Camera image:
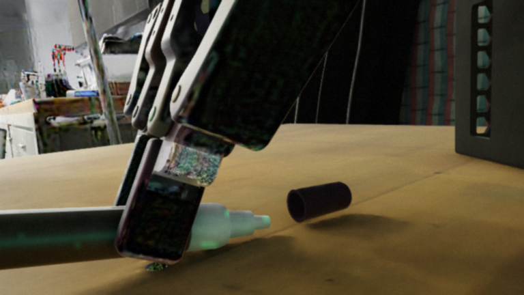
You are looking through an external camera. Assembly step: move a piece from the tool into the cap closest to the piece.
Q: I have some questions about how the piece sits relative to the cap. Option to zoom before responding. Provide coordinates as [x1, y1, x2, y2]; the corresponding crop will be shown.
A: [190, 150, 320, 280]
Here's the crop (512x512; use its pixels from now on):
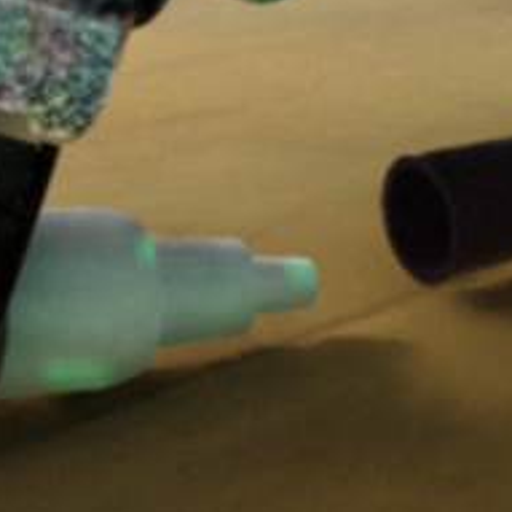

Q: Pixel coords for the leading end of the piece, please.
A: (306, 282)

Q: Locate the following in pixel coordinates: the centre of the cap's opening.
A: (418, 220)

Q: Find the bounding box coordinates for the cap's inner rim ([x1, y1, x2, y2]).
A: [388, 166, 451, 273]

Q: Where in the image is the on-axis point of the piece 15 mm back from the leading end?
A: (176, 291)

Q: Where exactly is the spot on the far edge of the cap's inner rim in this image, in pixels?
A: (390, 227)

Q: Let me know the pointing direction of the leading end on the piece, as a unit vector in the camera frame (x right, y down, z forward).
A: [0.87, 0.04, 0.49]

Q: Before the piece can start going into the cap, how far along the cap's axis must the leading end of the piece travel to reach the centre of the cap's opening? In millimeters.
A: 15.1 mm

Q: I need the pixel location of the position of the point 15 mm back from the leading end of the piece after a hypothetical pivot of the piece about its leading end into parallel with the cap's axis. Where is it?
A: (178, 315)

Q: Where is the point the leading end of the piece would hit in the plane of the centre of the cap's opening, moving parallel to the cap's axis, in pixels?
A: (423, 253)

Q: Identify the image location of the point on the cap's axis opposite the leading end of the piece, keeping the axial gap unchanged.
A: (301, 248)

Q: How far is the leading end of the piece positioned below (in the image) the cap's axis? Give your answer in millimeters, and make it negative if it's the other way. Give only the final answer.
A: 3.6

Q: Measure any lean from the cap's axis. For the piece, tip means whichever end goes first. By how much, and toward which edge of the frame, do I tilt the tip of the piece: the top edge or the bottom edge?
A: 9° toward the top edge

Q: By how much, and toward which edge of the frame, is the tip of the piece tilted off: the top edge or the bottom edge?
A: 9° toward the bottom edge
